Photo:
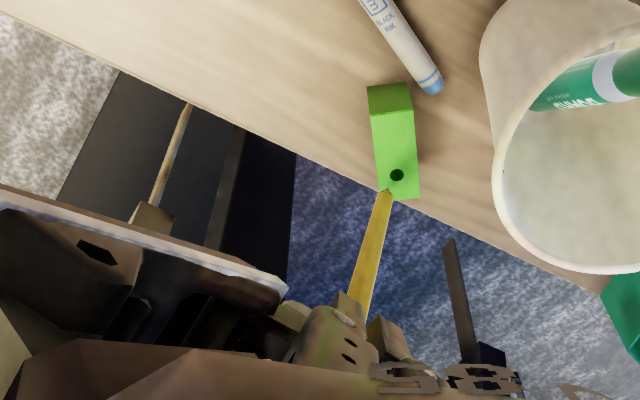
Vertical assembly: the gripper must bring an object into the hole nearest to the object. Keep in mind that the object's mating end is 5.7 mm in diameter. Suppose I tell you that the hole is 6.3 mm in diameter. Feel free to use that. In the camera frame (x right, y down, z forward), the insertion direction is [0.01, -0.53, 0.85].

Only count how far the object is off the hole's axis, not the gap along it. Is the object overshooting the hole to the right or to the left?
left

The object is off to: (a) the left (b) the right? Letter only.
a

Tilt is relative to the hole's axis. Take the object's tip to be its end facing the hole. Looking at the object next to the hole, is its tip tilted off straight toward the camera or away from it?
Its tip is tilted off away from the camera.

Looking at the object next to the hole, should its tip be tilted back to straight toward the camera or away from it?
Its tip should be tilted back toward the camera.

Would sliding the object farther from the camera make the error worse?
Yes

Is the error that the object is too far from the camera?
Yes

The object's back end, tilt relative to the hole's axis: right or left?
left

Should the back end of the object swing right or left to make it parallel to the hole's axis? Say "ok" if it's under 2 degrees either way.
right

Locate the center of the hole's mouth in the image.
(396,175)

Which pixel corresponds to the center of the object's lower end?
(387,188)

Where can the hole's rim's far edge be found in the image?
(397,181)

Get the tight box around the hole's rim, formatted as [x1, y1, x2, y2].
[389, 169, 404, 181]

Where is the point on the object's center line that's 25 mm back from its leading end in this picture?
(383,204)

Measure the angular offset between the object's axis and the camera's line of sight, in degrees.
16

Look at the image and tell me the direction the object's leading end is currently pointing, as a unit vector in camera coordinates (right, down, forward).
[0.16, -0.29, 0.94]

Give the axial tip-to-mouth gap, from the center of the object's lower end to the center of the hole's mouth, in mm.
1

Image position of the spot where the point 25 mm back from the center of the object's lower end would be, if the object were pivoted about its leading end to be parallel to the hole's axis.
(391,219)

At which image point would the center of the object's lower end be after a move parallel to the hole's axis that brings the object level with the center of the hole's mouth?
(387,187)
